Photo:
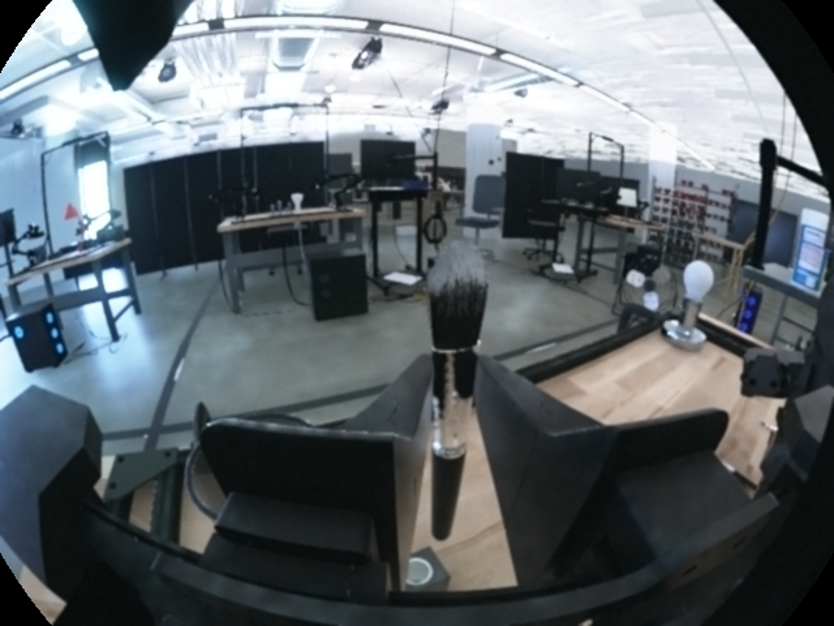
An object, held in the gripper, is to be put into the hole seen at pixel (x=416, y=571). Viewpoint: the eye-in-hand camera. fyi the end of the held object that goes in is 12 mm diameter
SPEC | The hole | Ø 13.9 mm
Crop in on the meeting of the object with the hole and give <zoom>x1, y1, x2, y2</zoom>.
<zoom>380, 470, 520, 610</zoom>
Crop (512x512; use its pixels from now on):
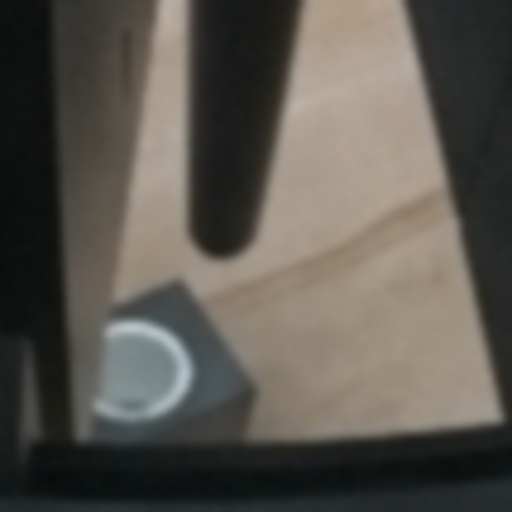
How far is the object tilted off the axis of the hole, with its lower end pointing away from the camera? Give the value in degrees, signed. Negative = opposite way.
1
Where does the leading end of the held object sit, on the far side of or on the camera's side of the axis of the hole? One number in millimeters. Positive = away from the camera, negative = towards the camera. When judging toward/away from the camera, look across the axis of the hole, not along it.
17
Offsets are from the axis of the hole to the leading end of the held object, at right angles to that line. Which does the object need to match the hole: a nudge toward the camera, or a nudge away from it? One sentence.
It needs a nudge toward the camera.
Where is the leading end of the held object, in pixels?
(221, 242)
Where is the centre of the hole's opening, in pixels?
(131, 370)
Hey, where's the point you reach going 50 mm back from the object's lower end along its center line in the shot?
(241, 48)
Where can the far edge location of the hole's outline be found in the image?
(135, 330)
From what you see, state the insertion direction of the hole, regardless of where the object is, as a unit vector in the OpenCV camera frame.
[-0.01, 0.92, 0.38]
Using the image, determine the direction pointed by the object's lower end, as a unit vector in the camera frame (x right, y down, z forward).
[0.00, 0.92, 0.39]
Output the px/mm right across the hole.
6.9
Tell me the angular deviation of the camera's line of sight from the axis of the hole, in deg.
23 deg
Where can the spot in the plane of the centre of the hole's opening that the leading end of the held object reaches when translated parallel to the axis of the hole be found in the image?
(216, 280)
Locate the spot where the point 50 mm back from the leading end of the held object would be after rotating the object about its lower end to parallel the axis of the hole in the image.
(246, 44)
